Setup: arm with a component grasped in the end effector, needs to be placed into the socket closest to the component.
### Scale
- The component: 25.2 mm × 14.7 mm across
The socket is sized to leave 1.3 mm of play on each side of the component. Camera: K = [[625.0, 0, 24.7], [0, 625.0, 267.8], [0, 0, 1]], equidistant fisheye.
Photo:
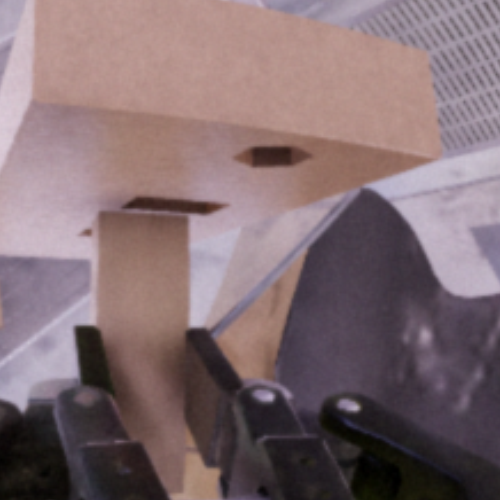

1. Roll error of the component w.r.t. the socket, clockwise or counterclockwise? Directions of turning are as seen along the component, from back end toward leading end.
Counterclockwise
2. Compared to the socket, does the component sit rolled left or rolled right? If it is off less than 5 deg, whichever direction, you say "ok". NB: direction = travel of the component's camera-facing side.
Left
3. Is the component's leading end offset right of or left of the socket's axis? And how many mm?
Left, 10.2 mm
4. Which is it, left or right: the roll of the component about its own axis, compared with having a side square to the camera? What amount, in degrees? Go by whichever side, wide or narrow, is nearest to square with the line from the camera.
Right, 12 deg
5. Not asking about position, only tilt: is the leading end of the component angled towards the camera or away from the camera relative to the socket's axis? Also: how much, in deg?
Away, 2 deg
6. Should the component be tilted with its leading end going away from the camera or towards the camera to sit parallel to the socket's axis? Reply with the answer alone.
Towards
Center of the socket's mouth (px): (175, 206)
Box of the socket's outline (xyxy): [119, 196, 232, 215]
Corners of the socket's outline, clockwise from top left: (119, 208), (138, 196), (232, 204), (206, 215)
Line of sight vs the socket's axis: 78 deg
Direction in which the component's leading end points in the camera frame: [0.03, -0.99, 0.14]
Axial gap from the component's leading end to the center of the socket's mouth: 3.6 mm
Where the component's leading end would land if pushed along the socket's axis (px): (139, 205)
